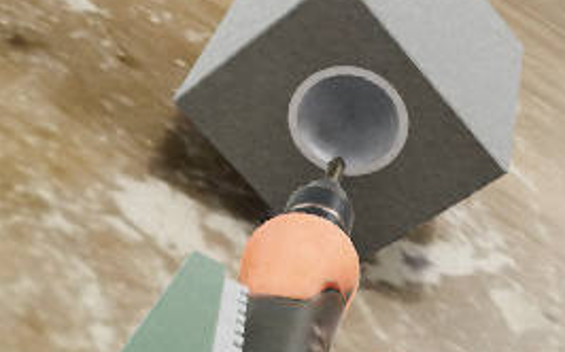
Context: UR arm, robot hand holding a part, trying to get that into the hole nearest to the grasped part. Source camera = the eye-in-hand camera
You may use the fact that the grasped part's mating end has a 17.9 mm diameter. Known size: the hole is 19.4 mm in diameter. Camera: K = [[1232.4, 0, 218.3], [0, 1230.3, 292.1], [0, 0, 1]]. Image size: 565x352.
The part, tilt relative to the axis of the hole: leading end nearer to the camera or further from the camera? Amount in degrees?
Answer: 1° nearer
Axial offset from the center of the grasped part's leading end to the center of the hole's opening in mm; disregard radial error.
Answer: 20.6 mm
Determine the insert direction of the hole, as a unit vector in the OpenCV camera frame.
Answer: [0.24, -0.56, 0.79]
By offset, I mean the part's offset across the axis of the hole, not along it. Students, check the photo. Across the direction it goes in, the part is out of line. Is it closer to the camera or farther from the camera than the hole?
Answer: Closer
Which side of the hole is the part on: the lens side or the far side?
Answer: the lens side
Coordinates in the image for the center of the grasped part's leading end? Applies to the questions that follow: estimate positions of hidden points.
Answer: (339, 157)
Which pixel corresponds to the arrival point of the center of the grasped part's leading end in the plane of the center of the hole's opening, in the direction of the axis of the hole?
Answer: (358, 104)
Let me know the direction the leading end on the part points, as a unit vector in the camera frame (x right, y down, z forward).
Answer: [0.25, -0.58, 0.78]
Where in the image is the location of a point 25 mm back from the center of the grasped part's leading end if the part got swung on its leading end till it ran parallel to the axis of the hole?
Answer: (312, 234)
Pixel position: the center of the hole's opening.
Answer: (347, 122)
